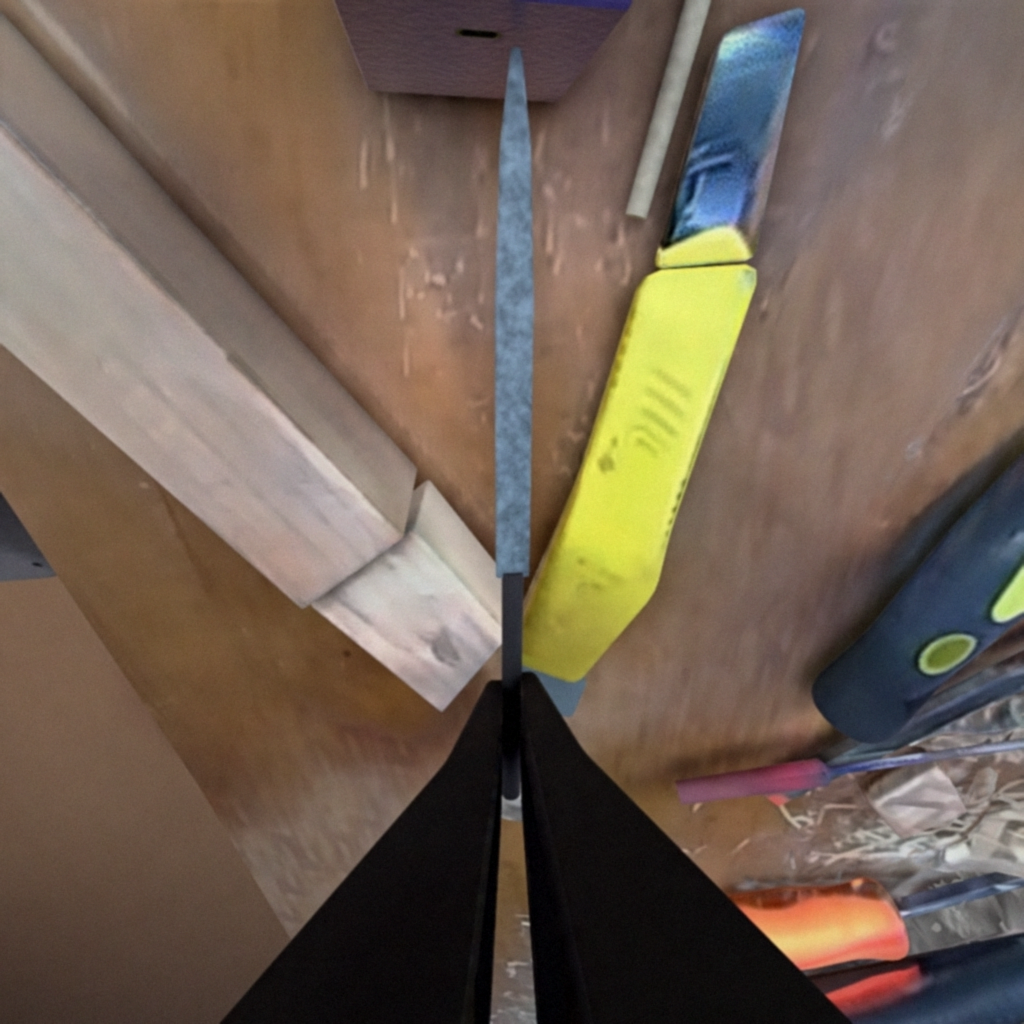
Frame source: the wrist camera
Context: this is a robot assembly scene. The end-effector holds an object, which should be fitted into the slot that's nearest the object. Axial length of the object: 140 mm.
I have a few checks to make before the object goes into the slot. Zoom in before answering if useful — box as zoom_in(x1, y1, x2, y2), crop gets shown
zoom_in(400, 0, 690, 290)
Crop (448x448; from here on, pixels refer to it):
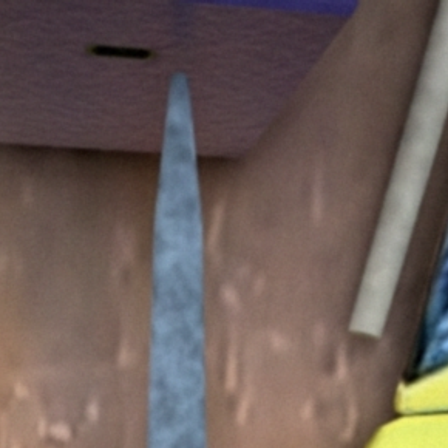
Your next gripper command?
Tilt the object's back end 10° farther from the camera, pivoting on its leading end. Move the object 5.6 mm left. Then push it straight in.
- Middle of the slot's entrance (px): [121, 52]
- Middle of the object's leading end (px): [179, 78]
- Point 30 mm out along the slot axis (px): [124, 405]
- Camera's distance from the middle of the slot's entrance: 10.1 cm
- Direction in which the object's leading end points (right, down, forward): [0.00, -0.96, -0.29]
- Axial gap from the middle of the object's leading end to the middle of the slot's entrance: 1.9 mm
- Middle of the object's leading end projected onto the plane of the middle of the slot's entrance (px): [179, 52]
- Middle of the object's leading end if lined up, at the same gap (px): [121, 78]
